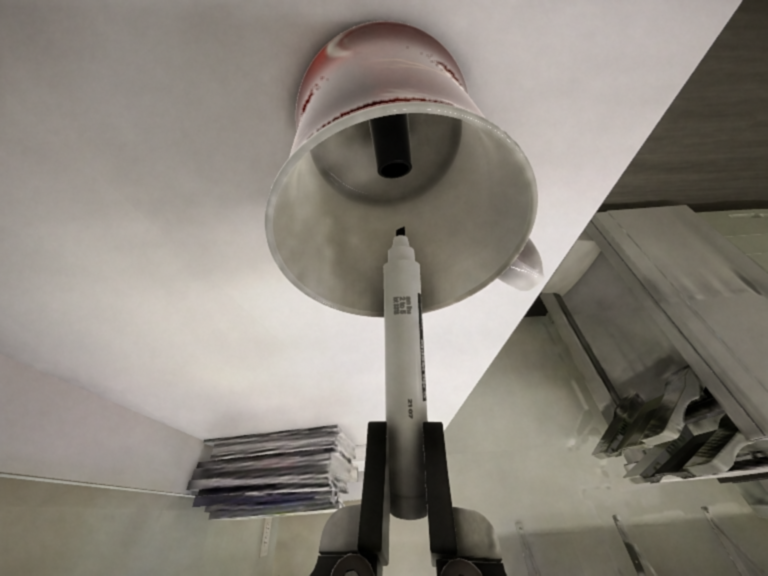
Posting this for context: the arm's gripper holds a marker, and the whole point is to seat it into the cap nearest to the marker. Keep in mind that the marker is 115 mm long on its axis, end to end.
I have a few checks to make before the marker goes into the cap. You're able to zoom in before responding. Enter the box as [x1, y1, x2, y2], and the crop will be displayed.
[320, 130, 480, 290]
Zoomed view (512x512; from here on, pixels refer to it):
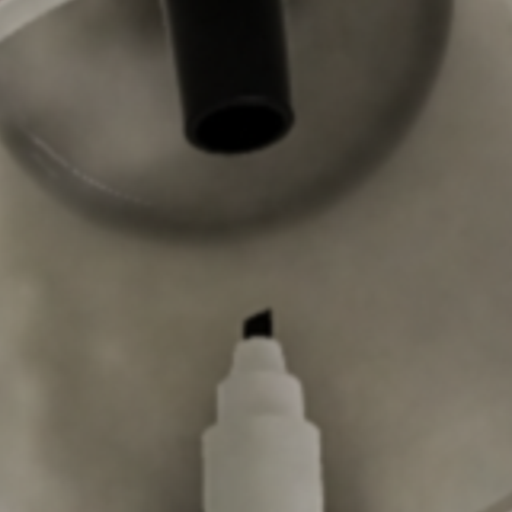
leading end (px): (260, 311)
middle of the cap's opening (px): (239, 127)
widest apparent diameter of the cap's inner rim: 90 px
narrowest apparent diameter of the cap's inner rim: 46 px
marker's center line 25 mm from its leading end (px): (265, 471)
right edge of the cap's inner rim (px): (284, 121)
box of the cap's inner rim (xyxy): [195, 103, 284, 150]
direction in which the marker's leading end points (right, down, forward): [-0.01, -0.96, 0.27]
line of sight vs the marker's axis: 63°
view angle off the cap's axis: 61°
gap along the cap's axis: 27.1 mm
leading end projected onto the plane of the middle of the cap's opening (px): (241, 141)
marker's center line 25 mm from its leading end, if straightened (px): (278, 476)
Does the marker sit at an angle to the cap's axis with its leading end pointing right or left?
right
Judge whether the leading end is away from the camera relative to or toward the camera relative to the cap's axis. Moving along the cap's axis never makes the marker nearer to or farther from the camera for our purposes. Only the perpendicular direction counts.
away
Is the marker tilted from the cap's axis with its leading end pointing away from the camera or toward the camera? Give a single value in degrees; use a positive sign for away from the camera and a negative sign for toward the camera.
9
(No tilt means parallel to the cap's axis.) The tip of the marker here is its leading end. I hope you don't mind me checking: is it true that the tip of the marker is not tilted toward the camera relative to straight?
Yes
